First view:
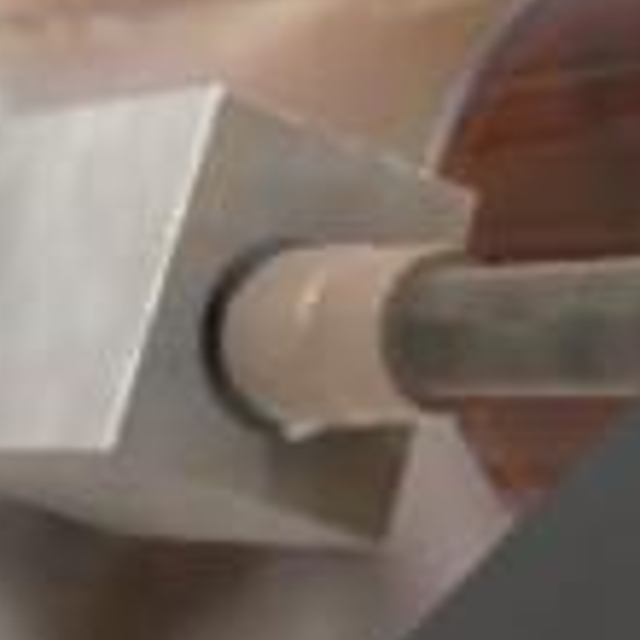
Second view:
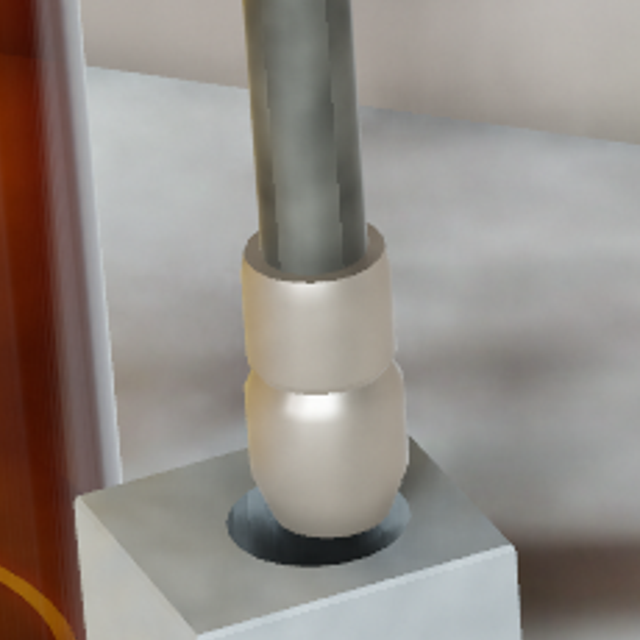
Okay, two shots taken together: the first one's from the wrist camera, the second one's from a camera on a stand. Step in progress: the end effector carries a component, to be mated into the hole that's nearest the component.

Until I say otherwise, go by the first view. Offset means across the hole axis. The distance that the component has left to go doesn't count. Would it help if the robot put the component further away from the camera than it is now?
Yes
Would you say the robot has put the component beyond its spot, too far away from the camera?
No
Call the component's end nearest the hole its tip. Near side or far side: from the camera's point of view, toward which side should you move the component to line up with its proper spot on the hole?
Far side
